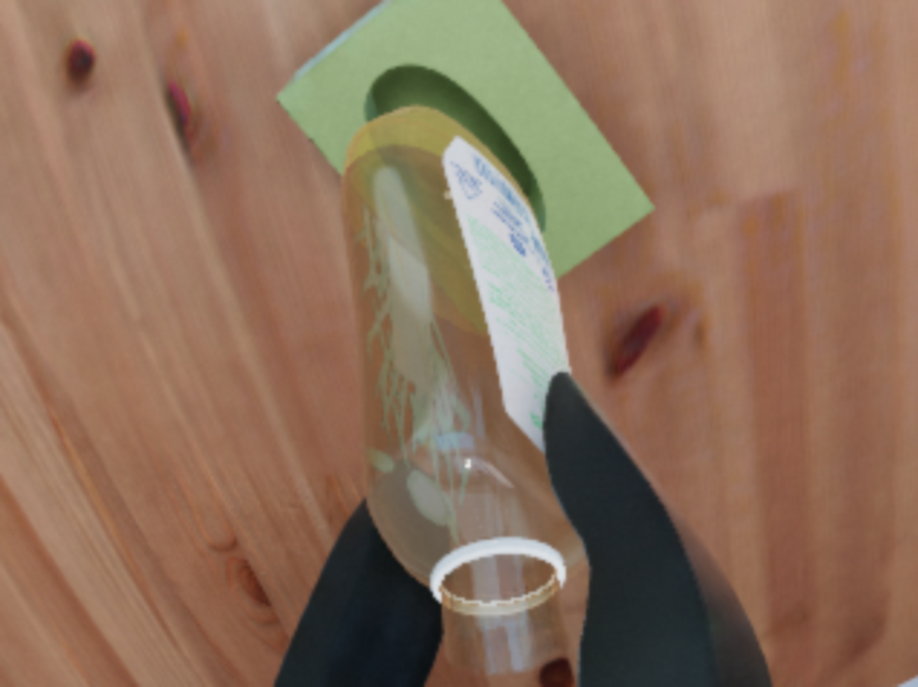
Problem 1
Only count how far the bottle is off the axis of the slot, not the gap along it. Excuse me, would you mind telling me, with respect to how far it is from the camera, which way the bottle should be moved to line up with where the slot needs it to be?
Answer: Farther from the camera

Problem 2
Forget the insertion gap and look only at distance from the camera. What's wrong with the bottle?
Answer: Too close to the camera.

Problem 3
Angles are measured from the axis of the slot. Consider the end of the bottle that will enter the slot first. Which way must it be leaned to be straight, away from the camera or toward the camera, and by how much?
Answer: Away from the camera, 16°

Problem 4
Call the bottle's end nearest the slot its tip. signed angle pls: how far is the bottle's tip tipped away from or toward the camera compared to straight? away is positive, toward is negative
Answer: -16°

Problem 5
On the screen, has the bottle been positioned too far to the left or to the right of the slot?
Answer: It has been positioned too far to the left.
